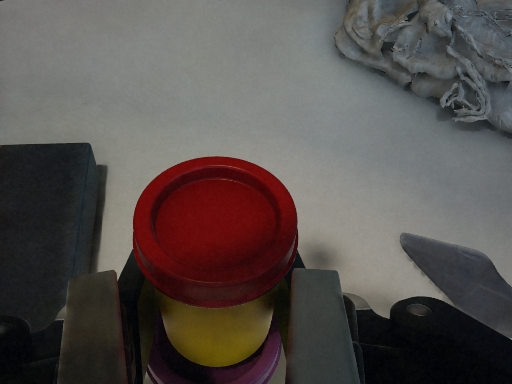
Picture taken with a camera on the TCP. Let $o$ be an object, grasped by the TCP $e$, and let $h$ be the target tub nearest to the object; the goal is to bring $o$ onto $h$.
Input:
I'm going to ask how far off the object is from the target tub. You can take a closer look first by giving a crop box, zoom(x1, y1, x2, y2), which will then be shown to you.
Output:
zoom(70, 94, 360, 384)
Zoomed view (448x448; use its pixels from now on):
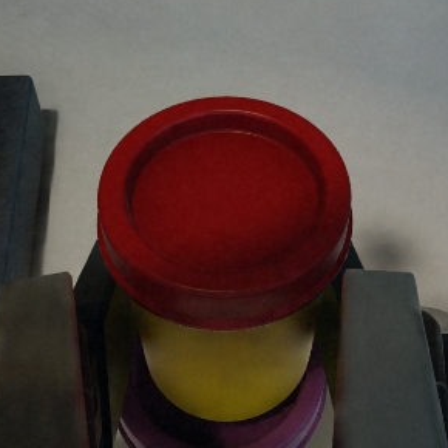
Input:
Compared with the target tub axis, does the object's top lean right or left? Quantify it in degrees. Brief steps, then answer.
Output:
Leading end at (228, 343)
50 mm back along its center line: (226, 208)
If it were straight, that would be at (225, 204)
The difference has a component of 0.6 px right
At about 5.82 px/mm, that's 0.6 / 5.82 = 0.1 mm
Its top leans asin(0.1 / 50) = 0° that way
Answer: 0°
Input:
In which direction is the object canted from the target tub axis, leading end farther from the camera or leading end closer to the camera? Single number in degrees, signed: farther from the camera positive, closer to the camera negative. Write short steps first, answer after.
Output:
If it were straight, the object would be seen about 28° from end-on
It's seen about 27° from end-on
Its top leans 28 - 27 = 1° closer to the camera, so its leading end points farther from the camera
Answer: 1
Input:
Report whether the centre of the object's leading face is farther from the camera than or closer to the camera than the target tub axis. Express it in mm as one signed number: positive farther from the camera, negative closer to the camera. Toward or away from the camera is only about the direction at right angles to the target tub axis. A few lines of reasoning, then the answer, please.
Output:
Leading end at (228, 343), target tub at (219, 360)
Gap along the axis ≈ 1.5 mm
Pushed straight on, it lands at (228, 346)
Its miss has a component of 13.2 px farther from the camera
Scale that way ≈ 4.16 px/mm
Offset = 13.2 / 4.16 = 3.2 mm
Answer: 3.2
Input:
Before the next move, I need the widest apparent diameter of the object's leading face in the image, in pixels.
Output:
164 px
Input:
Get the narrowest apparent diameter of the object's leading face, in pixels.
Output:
150 px
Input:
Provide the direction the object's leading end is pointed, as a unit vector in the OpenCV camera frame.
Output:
[-0.05, 0.65, 0.76]
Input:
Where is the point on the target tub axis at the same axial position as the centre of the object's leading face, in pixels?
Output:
(218, 357)
